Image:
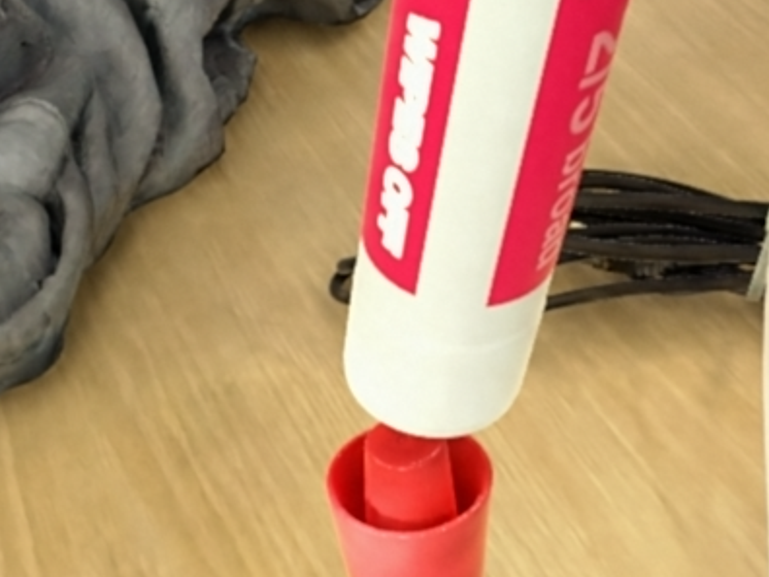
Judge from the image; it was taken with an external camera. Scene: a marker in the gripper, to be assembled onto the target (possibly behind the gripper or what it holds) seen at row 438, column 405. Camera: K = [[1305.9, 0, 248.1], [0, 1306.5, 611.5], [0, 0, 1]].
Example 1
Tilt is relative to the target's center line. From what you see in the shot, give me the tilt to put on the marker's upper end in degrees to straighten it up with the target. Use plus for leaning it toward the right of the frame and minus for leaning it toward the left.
-10°
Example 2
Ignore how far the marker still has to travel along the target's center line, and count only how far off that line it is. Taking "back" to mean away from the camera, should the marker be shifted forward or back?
back
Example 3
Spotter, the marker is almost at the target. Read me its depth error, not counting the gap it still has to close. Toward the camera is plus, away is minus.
+1.4 mm
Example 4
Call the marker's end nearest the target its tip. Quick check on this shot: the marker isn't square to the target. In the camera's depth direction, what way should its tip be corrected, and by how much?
Toward the camera, 6°
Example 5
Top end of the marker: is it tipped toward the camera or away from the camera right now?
toward
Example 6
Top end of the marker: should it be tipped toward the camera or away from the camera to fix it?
away
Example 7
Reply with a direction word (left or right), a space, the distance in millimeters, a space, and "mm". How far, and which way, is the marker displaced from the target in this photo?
right 3.1 mm
